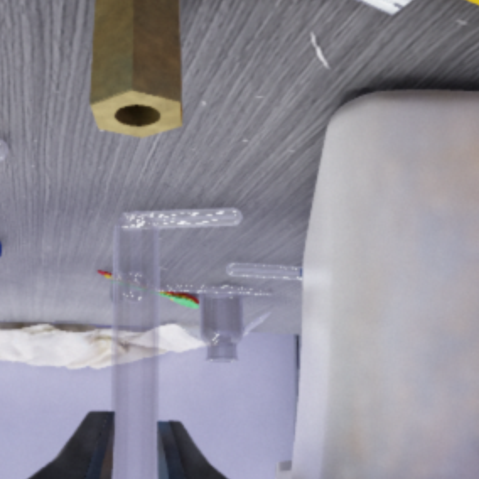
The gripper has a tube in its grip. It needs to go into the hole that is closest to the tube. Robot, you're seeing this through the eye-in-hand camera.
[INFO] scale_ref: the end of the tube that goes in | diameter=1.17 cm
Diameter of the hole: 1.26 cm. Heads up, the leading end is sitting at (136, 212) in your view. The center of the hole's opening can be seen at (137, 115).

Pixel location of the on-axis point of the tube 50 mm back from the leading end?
(134, 403)
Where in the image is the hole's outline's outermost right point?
(160, 116)
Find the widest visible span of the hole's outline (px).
46 px
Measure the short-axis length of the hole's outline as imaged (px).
22 px
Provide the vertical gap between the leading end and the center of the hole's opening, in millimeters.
29.0 mm
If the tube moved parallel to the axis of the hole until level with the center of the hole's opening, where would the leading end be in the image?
(138, 116)
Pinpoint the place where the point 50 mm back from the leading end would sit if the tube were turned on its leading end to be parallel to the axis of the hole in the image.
(134, 404)
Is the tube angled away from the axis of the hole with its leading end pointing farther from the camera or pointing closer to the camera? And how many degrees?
Farther, 2.6°
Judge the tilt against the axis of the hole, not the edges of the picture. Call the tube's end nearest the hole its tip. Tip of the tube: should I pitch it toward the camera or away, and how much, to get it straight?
Toward, 2.6°
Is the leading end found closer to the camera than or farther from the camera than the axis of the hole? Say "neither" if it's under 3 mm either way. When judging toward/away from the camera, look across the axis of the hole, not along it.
neither
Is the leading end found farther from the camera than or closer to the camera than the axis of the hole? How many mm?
Farther, 0.5 mm
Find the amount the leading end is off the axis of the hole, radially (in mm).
0.5 mm
